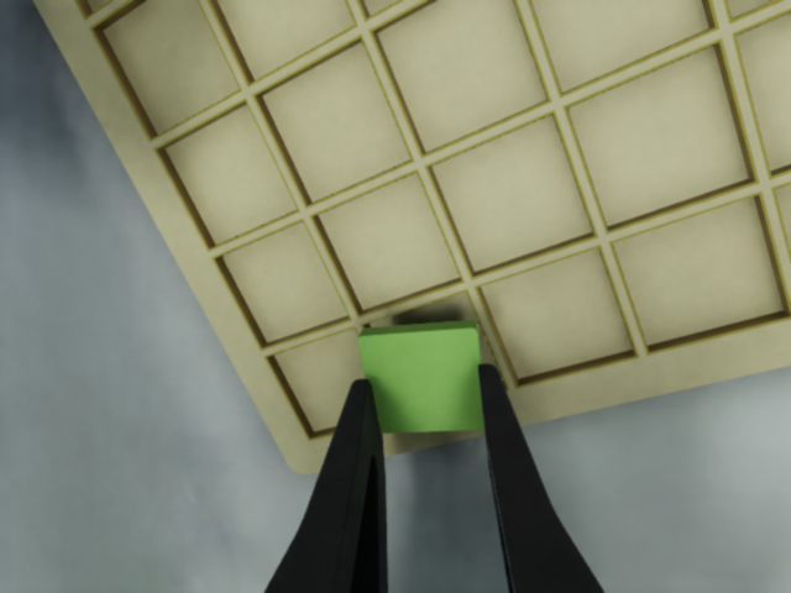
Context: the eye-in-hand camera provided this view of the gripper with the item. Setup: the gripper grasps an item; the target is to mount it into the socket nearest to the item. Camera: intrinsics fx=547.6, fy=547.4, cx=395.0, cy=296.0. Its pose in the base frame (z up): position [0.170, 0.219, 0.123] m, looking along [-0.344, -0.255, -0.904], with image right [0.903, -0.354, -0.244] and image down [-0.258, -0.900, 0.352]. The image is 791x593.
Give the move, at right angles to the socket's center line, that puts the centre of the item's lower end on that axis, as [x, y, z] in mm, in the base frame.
[-0.9, -1.6, 0.0]
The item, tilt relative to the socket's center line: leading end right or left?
left
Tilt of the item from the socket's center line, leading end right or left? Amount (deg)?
left, 7 degrees
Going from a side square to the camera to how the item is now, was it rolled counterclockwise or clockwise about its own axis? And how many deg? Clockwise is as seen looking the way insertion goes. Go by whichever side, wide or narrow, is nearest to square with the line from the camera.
counterclockwise, 16 degrees
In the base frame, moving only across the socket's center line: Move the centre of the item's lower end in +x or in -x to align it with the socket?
-x
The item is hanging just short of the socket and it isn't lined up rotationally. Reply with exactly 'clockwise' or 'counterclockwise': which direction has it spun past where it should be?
clockwise
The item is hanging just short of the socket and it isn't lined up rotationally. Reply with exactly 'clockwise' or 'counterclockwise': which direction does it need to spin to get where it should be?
counterclockwise
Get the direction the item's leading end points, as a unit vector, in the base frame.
[-0.08, 0.08, -0.99]
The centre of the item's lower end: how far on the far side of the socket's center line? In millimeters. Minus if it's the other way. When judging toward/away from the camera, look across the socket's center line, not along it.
-2
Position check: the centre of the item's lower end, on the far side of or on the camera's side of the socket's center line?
camera's side
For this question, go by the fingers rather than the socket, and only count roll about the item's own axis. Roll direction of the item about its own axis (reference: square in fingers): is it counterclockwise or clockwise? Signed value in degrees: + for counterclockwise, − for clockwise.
0
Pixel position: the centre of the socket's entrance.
(434, 356)
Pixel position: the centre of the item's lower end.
(425, 374)
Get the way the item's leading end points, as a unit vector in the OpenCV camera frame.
[0.14, -0.40, 0.90]
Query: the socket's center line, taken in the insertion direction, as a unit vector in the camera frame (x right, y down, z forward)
[0.24, -0.35, 0.90]
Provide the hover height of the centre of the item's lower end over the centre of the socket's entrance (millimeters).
12 mm
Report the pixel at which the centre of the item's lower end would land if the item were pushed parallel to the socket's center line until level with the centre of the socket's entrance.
(435, 350)
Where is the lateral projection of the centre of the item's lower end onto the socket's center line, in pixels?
(424, 381)
